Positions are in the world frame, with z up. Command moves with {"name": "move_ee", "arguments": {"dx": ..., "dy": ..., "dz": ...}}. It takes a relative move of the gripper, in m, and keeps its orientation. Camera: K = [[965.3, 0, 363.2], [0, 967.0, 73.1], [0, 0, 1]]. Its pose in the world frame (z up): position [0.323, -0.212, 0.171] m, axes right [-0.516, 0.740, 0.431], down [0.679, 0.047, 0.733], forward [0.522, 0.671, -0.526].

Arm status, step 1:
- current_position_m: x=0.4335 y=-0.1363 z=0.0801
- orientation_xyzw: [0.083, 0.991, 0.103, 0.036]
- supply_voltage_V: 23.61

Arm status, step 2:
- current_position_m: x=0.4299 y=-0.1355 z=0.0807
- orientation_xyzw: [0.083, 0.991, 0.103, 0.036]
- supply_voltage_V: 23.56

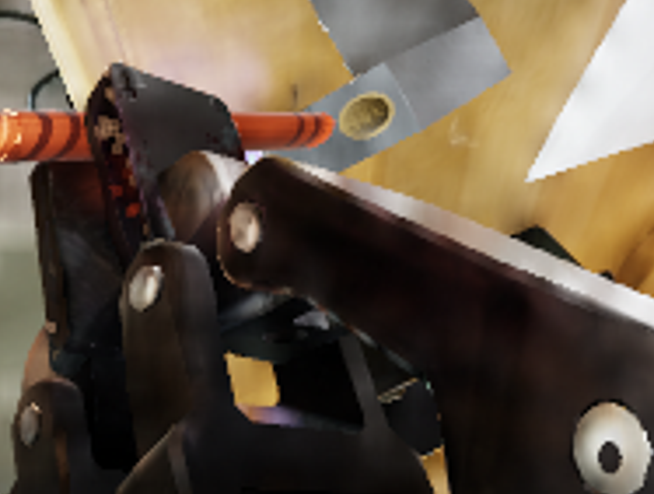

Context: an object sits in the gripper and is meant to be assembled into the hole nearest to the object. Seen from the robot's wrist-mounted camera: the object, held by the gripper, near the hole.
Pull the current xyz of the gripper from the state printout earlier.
x=0.4299 y=-0.1355 z=0.0807
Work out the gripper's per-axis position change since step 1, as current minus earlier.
x=-0.0036 y=0.0008 z=0.0006
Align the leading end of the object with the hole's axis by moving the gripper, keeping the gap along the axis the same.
{"name": "move_ee", "arguments": {"dx": -0.0039, "dy": 0.0015, "dz": 0.0036}}
